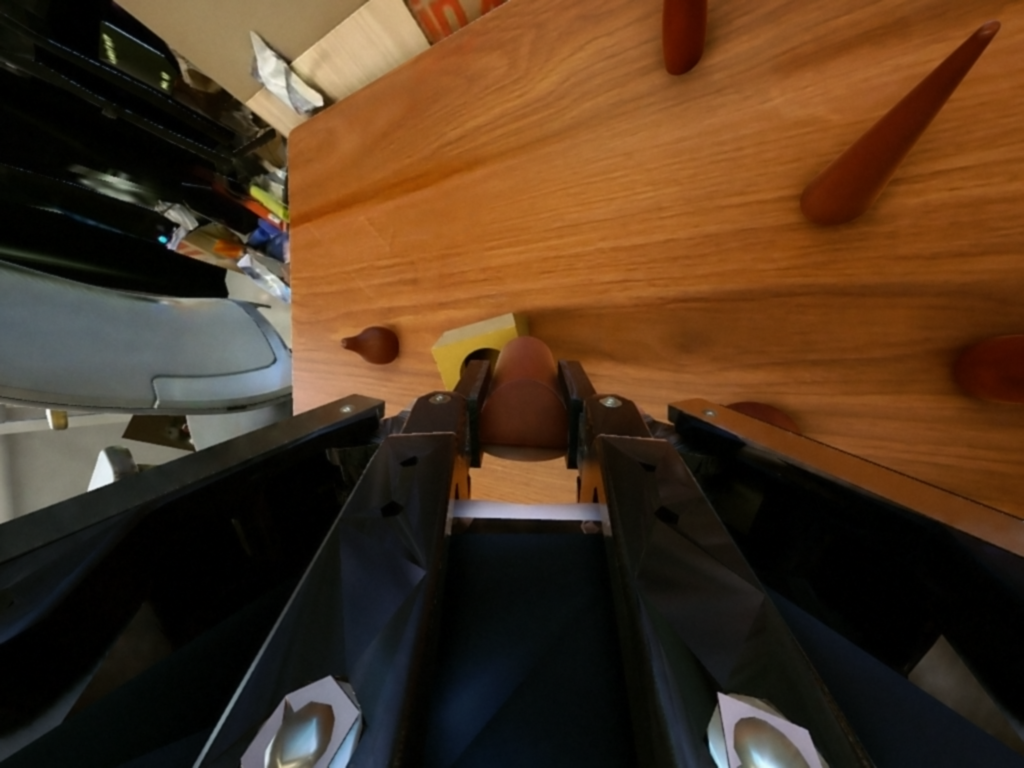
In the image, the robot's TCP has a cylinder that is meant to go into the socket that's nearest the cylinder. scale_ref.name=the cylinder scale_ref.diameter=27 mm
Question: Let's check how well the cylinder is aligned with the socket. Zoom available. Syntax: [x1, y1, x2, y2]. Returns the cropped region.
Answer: [410, 250, 640, 480]
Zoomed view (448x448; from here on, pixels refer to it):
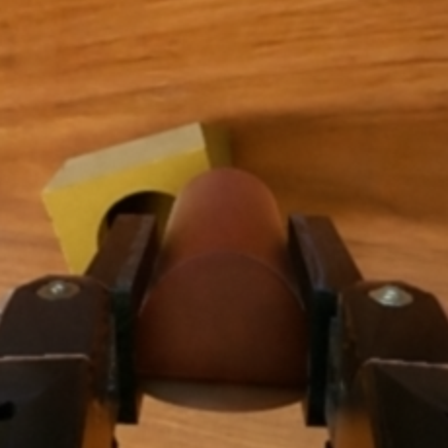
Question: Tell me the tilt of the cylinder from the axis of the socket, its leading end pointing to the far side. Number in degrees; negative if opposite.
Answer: 1.0
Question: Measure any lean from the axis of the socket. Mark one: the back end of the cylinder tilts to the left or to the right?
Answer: left
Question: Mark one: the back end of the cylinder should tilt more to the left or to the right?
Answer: right
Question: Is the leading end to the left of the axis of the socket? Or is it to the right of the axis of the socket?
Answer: right
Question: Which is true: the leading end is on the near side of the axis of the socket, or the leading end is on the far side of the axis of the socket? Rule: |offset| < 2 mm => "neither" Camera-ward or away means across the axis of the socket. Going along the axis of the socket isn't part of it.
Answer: near side
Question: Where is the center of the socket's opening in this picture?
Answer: (151, 243)
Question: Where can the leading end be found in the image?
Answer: (225, 220)
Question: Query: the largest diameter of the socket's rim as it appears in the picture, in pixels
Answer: 108
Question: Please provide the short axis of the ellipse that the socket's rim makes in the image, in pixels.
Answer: 101
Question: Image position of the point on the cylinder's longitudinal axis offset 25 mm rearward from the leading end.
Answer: (224, 253)
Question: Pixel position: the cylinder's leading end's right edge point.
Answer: (278, 217)
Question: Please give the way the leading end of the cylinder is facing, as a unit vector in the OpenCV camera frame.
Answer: [0.05, -0.35, 0.94]
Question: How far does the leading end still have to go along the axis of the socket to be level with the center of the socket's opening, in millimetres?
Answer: 2.1 mm
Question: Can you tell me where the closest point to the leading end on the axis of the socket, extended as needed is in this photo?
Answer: (150, 245)
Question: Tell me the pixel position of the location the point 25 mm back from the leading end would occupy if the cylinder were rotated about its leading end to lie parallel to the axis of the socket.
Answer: (234, 254)
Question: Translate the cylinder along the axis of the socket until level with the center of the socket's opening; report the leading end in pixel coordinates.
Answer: (224, 217)
